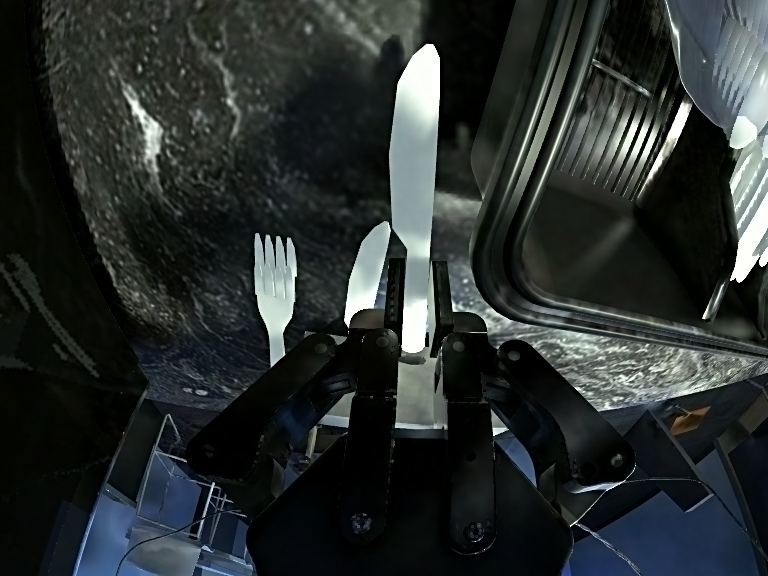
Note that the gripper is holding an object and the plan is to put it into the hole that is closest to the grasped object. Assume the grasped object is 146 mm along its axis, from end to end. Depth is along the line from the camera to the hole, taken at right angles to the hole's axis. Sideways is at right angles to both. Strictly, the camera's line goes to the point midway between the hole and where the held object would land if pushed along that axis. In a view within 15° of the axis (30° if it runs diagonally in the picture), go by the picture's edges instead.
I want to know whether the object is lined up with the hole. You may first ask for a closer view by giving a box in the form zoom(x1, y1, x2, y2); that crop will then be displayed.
zoom(360, 280, 460, 380)
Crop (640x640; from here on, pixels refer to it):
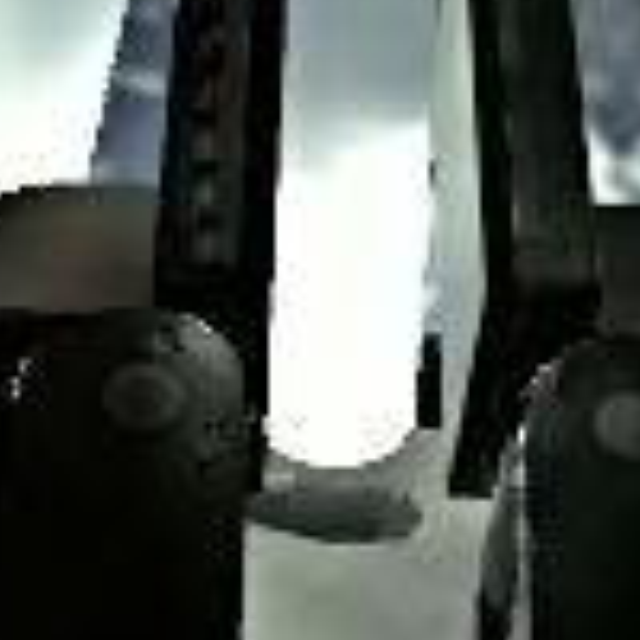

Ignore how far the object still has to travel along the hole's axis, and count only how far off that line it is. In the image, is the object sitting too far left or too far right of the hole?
Left

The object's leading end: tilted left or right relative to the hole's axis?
right

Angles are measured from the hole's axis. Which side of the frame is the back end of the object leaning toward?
Left

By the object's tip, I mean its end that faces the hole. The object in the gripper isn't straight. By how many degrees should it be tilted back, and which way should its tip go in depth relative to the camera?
7°, tip away from the camera

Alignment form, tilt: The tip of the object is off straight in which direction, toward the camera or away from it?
The tip is off straight by 7° toward the camera.
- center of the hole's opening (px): (328, 512)
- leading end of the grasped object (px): (335, 460)
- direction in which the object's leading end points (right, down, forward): [0.04, 0.73, 0.68]
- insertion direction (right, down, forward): [-0.14, 0.54, 0.83]
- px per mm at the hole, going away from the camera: 10.2
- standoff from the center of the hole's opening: 0.011 m
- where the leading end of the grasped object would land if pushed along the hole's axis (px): (309, 505)
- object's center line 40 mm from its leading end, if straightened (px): (459, 238)
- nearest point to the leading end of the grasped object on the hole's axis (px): (355, 466)
